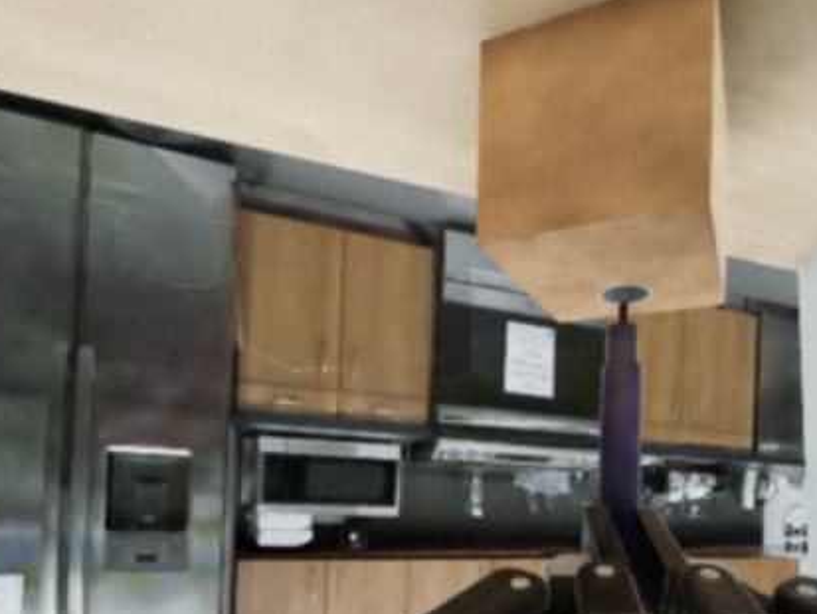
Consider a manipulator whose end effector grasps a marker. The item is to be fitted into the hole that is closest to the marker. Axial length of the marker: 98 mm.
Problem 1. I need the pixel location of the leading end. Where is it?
[623, 301]

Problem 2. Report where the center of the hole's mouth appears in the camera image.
[625, 295]

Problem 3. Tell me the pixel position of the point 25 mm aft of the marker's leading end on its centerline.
[621, 386]

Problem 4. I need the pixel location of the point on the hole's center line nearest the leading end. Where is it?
[624, 305]

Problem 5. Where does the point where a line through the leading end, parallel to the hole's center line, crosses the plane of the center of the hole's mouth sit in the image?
[623, 291]

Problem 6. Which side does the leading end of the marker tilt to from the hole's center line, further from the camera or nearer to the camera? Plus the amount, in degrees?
1.2° further

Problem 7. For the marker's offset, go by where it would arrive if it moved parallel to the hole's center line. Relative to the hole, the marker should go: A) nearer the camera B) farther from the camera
B

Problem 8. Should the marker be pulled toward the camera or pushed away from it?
pushed
